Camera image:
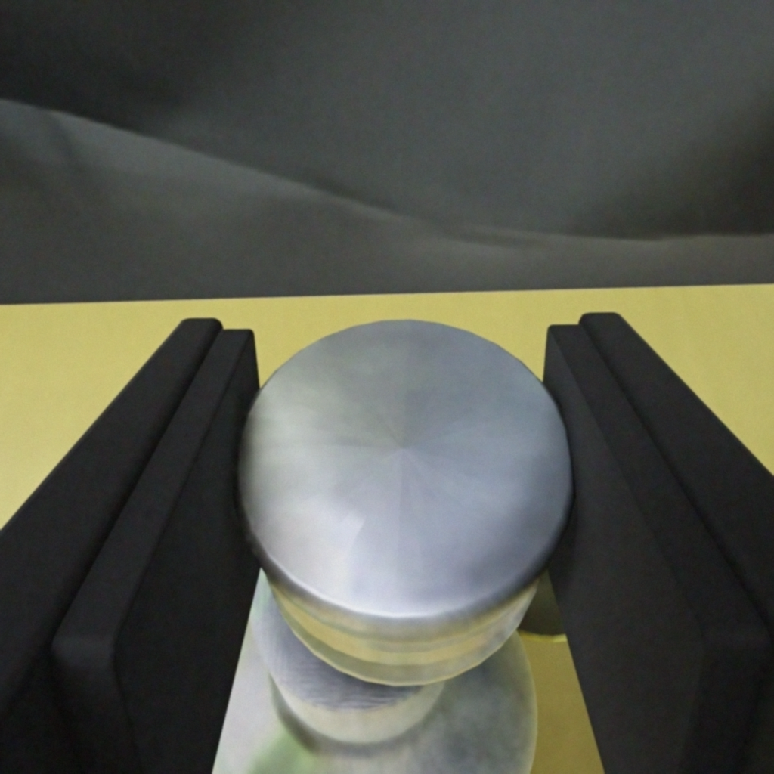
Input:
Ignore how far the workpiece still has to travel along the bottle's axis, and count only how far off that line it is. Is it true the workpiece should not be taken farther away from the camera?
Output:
No

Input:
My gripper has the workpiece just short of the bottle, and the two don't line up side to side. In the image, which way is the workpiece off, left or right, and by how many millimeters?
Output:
Right, 5.9 mm

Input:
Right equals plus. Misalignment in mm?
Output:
5.9 mm

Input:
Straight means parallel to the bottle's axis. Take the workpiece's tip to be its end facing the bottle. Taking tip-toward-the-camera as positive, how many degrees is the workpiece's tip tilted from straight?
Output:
-2 degrees

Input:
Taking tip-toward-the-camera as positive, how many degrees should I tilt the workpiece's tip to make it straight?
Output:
2 degrees
